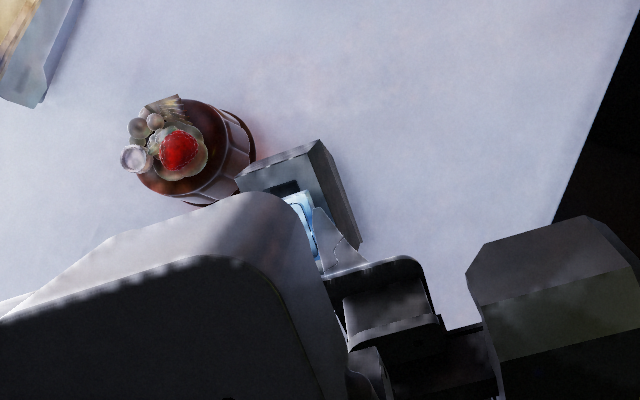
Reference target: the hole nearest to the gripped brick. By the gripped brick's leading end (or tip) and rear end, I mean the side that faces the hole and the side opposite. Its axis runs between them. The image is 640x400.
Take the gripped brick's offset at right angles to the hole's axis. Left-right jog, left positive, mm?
7.1 mm
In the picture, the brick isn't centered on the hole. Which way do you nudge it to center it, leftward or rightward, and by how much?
Leftward, 7.1 mm
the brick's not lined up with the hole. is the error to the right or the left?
to the right
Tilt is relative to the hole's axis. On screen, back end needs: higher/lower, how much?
Lower, 11°
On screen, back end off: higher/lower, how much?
Higher, 11°
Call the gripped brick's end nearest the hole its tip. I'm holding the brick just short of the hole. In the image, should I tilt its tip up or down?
Up
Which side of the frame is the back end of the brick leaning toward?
Right
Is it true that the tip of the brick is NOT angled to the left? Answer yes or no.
no
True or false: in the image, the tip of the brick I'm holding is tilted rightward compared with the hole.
False
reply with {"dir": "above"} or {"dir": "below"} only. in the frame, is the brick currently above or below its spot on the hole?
{"dir": "below"}
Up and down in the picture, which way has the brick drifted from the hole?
Down
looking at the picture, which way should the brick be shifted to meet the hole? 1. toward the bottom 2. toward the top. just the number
2
